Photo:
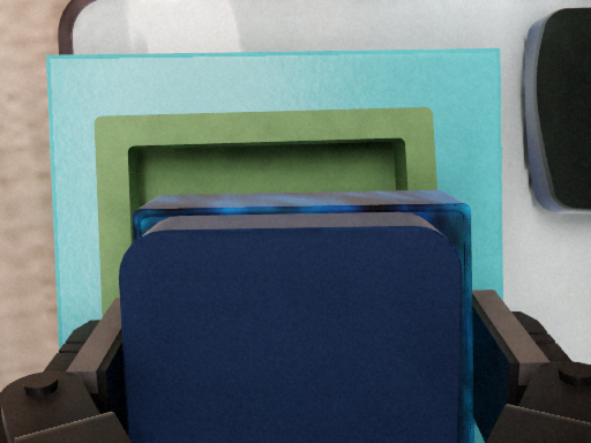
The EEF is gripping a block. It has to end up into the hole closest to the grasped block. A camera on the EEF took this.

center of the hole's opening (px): (277, 279)
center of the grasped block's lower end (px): (307, 330)
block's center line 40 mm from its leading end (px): (311, 401)
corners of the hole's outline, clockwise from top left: (127, 144), (414, 137), (419, 407), (138, 420)
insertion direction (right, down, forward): [-0.06, -0.05, 1.00]
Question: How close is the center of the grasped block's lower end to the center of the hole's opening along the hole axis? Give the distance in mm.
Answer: Unclear from nearly end-on: about 6 to 25 mm. A side view would help.
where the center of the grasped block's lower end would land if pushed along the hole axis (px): (303, 319)
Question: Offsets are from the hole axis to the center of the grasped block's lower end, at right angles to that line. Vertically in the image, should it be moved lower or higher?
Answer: Higher
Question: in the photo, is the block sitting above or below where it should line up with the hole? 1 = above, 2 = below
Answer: 2
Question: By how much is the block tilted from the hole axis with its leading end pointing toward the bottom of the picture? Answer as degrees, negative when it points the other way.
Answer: -6.2
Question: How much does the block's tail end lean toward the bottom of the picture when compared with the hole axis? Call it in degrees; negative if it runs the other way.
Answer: 6.2
